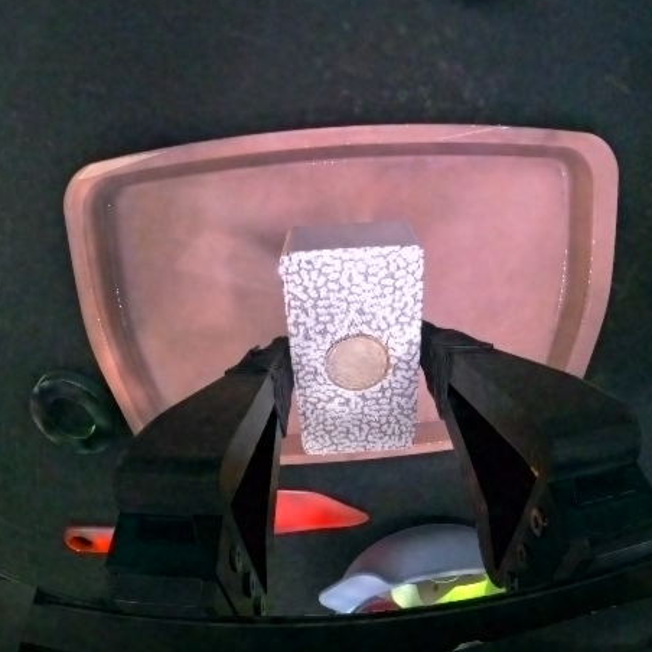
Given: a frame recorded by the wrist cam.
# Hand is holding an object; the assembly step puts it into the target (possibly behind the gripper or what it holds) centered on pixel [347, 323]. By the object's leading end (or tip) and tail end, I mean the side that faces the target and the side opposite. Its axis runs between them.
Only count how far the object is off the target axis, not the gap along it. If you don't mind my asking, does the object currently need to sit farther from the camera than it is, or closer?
farther
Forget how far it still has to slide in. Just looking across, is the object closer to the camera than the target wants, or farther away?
closer
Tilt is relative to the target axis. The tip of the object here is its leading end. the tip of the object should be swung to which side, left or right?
left
